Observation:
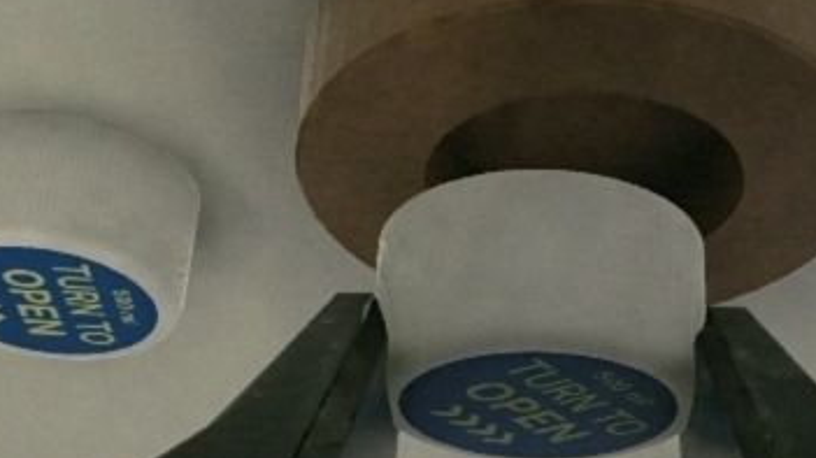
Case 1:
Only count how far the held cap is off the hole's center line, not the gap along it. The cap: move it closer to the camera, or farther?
Farther
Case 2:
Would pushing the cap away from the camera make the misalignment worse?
No
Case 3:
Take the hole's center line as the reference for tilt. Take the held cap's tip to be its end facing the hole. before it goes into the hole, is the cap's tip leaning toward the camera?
yes
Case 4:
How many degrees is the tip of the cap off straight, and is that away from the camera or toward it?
3°, toward the camera
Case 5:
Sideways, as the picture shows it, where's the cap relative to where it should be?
Too far left
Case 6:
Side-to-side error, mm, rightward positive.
-4.0 mm
